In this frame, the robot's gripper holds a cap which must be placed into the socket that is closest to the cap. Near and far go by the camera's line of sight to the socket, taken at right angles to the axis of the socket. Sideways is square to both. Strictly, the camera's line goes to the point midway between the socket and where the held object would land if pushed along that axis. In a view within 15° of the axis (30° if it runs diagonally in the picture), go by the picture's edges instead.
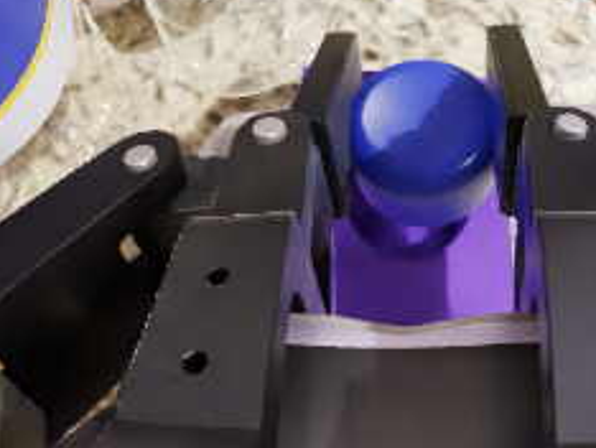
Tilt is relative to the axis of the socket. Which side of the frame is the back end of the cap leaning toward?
Left
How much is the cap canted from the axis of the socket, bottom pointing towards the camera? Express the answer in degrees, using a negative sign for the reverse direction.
2
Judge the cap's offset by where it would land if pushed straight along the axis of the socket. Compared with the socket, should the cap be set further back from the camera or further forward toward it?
Further forward
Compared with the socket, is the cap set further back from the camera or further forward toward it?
Further back
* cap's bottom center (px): [426, 161]
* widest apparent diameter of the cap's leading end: 141 px
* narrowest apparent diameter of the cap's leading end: 124 px
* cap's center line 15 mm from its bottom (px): [422, 127]
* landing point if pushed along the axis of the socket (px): [413, 186]
